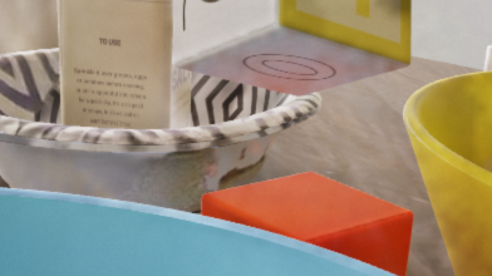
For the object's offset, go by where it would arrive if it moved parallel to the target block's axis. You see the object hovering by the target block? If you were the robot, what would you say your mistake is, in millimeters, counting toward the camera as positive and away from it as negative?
+3 mm
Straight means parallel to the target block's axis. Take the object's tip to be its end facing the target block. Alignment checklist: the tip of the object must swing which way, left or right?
left
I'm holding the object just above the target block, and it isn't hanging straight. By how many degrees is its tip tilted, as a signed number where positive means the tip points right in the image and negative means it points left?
3°
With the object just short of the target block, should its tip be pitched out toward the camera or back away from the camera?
Back away from the camera
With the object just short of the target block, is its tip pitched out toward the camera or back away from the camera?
Out toward the camera
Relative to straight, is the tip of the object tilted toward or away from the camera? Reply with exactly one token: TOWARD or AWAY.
TOWARD
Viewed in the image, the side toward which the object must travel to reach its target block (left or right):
Right
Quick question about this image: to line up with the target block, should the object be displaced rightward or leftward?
It should be displaced rightward.
